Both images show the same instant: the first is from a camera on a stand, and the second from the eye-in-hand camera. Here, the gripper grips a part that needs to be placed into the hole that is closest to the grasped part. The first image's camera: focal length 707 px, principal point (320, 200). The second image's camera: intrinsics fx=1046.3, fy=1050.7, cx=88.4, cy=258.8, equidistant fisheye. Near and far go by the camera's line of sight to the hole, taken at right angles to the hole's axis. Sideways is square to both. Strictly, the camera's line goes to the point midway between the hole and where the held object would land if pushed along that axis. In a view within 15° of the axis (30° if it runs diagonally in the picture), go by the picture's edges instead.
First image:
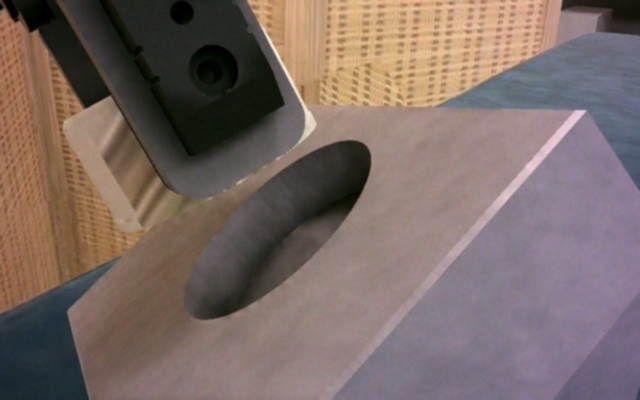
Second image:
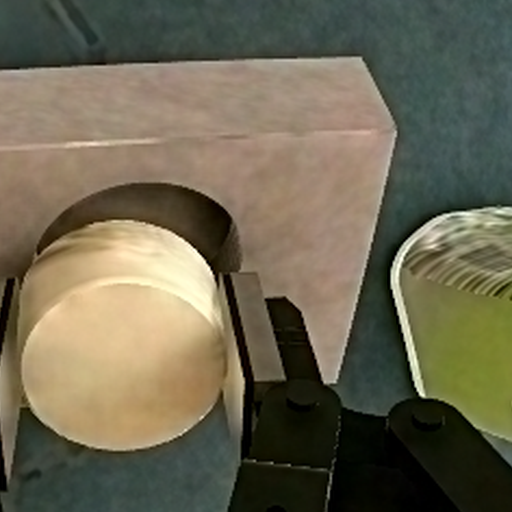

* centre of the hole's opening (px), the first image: (273, 224)
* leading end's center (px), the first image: (218, 173)
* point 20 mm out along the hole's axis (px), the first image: (195, 141)
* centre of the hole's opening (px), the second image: (138, 264)
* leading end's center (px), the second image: (119, 311)
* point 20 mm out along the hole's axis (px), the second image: (151, 339)
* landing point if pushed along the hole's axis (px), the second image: (112, 267)
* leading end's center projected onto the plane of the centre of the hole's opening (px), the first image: (263, 220)

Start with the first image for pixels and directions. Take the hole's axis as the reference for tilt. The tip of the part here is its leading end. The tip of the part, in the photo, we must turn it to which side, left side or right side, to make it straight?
right

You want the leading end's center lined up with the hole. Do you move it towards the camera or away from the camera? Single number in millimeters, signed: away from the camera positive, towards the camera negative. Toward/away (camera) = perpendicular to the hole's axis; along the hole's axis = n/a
-5.2

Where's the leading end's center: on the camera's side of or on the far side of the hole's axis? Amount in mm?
5.2 mm to the far side

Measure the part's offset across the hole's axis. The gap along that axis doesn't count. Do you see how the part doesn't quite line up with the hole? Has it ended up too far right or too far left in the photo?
It's ended up too far left.

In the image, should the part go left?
No

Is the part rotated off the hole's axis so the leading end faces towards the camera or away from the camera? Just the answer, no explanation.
towards

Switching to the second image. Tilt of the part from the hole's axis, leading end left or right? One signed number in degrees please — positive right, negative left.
+2

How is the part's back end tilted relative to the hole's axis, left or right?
left
